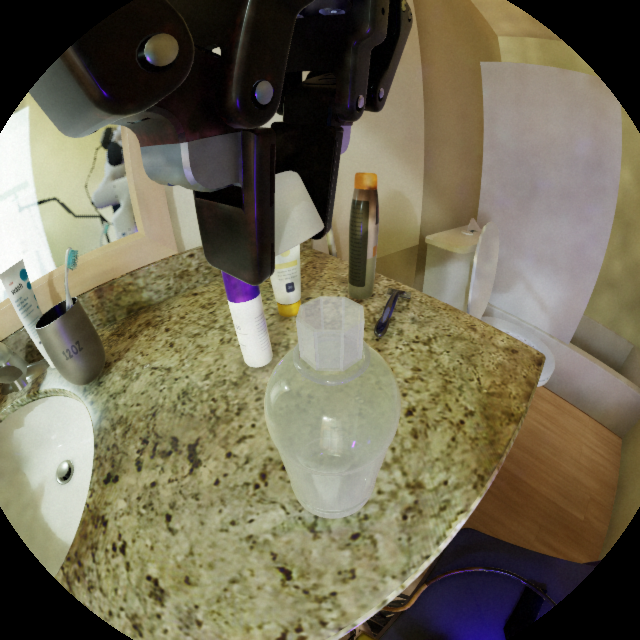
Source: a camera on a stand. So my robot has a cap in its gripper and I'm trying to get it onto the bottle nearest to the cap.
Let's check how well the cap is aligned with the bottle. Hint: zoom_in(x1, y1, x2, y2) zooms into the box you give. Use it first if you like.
zoom_in(200, 160, 440, 400)
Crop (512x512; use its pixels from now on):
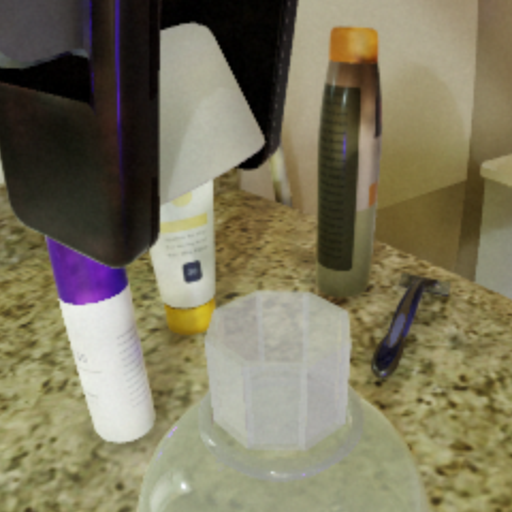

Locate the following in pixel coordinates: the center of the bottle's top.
[278, 325]

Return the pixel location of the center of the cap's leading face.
[174, 183]

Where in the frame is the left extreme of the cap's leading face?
[89, 226]

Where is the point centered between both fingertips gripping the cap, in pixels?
[156, 186]

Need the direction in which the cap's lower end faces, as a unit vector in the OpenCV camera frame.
[0.40, 0.80, 0.44]

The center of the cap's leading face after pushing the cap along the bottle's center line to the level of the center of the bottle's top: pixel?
[190, 311]

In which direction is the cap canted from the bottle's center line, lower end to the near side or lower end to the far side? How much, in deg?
7.2° to the near side

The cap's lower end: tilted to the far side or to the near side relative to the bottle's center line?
Near side

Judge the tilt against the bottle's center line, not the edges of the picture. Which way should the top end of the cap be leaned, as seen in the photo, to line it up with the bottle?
Right

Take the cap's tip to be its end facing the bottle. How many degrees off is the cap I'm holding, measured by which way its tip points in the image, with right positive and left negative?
20.7°

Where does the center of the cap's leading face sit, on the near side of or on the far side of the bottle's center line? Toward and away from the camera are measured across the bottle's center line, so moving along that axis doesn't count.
Far side

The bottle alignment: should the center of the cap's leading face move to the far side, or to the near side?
Near side

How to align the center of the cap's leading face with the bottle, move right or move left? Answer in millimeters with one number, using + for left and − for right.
-13.4
